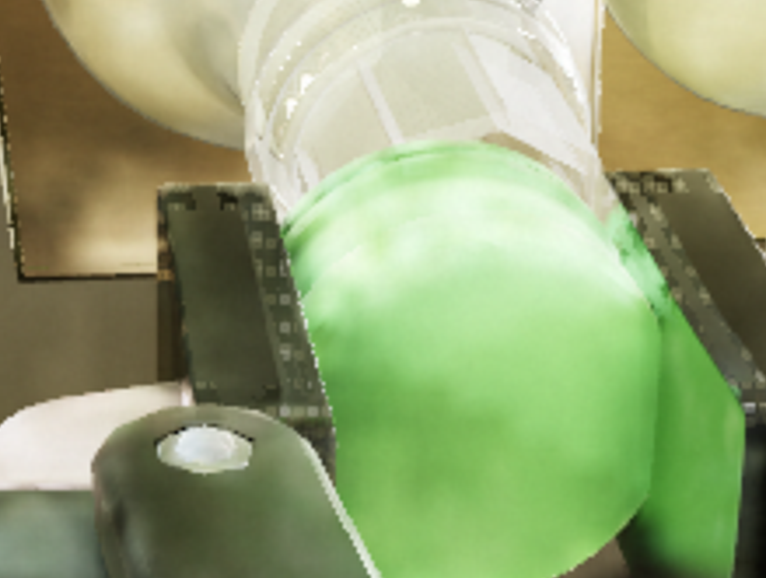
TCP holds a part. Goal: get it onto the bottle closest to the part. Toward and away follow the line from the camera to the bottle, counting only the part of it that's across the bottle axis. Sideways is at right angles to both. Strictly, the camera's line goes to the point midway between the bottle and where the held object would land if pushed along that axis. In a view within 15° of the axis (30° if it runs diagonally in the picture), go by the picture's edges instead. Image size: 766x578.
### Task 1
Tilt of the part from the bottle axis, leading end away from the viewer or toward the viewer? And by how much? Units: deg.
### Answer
away, 6.4°

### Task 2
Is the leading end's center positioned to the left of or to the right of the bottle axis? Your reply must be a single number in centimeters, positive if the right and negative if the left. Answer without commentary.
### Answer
-0.46

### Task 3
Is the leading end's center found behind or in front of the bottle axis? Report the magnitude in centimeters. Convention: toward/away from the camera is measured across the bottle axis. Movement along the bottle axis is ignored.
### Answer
behind, 0.15 cm

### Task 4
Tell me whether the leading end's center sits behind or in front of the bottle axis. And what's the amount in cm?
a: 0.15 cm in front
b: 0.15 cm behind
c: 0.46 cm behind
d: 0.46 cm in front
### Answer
b
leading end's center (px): (429, 313)
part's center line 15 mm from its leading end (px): (470, 412)
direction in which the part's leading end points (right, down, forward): [-0.06, -0.49, 0.87]
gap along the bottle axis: 0.28 cm
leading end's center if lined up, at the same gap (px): (484, 267)
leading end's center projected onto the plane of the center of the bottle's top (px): (420, 293)
